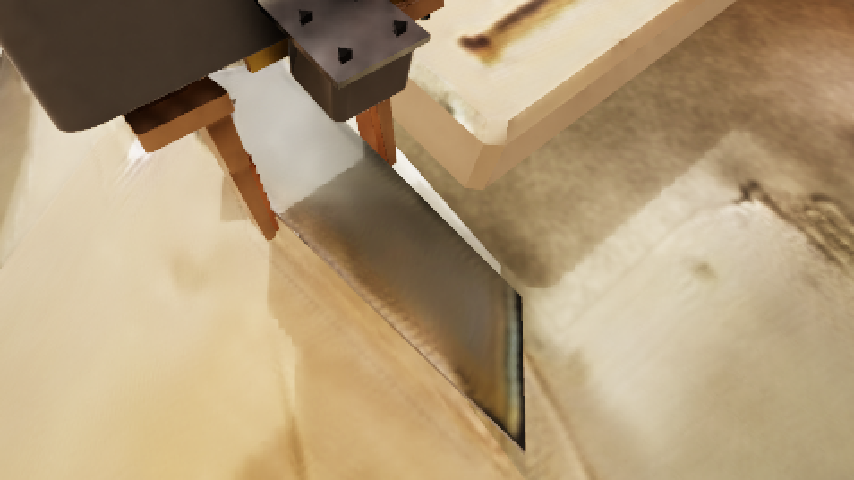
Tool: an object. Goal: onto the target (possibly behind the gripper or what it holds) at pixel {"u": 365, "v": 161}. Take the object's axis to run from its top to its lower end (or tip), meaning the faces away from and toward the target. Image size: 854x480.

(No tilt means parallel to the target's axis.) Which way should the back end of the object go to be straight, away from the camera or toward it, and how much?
Toward the camera, 7.5 degrees.
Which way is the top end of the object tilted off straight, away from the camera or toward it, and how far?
Away from the camera, 7.5 degrees
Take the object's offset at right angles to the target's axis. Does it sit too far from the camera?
No.
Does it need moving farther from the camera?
Yes.
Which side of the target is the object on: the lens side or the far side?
the lens side
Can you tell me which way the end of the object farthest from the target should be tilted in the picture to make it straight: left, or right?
Right
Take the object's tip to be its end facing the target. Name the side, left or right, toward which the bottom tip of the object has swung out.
right
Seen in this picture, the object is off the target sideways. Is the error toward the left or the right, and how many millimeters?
Toward the left, 15.2 mm
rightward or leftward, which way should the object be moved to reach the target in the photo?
rightward
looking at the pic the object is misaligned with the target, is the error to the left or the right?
to the left
